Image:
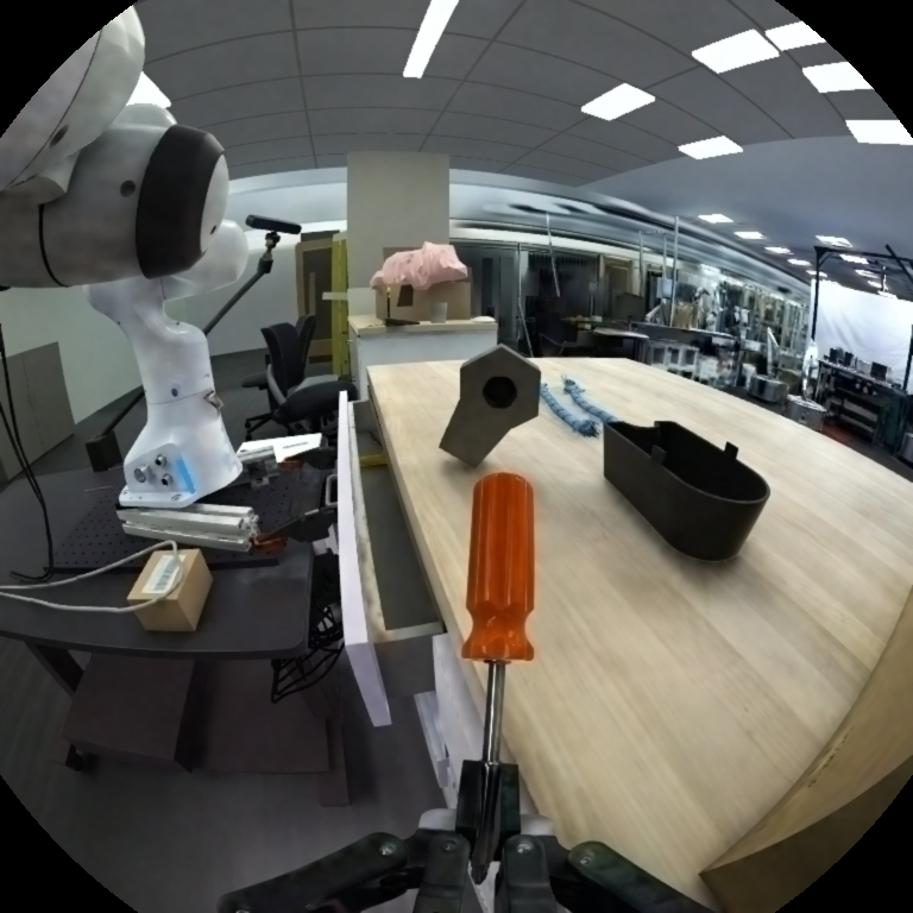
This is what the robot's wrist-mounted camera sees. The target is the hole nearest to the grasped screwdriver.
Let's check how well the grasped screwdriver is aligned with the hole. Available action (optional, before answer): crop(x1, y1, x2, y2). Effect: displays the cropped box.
crop(330, 310, 850, 830)
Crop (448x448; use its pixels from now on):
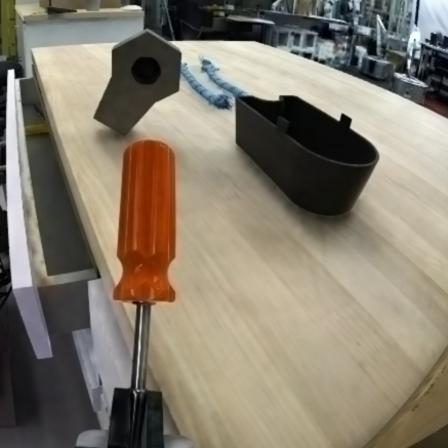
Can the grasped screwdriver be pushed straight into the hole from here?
No. Tilt the grasped screwdriver's rear end 32 degrees up in the image, pivoting on its leading end. Shift the grasped screwdriver 2.3 mm left and 3.7 mm down in the image. Then push it straight in.
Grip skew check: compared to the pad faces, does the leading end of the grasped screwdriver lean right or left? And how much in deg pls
Left, 1 degree
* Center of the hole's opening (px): [146, 70]
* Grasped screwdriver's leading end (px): [149, 149]
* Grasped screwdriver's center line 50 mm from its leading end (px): [146, 233]
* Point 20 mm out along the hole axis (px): [146, 75]
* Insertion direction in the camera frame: [0.11, -0.41, 0.91]
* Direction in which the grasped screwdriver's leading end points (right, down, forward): [0.08, -0.83, 0.56]
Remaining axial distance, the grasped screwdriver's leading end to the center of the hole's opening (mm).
Unclear when looking along the axis: about 183 to 221 mm. A look from the side would help.
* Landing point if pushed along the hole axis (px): [148, 67]
